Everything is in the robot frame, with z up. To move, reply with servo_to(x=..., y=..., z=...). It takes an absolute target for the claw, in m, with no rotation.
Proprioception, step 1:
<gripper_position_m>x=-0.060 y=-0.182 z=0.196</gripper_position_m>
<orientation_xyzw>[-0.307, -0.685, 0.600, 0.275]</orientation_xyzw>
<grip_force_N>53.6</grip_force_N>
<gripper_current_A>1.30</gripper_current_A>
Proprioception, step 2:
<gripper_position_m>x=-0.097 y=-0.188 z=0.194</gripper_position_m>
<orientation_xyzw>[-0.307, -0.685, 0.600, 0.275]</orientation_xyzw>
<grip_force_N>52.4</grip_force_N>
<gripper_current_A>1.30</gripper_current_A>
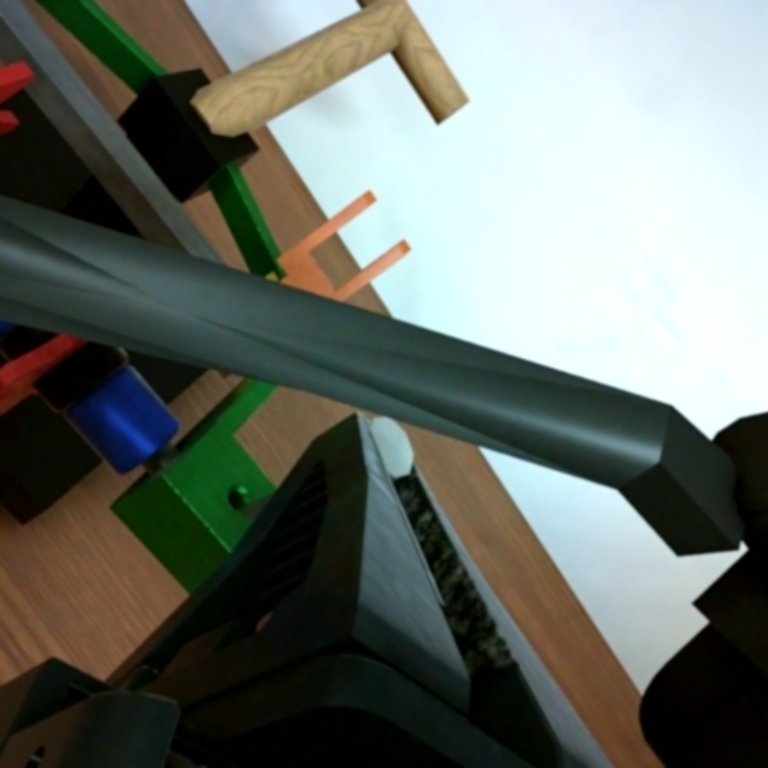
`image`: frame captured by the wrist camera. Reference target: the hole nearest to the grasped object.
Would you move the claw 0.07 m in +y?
servo_to(x=-0.097, y=-0.118, z=0.194)
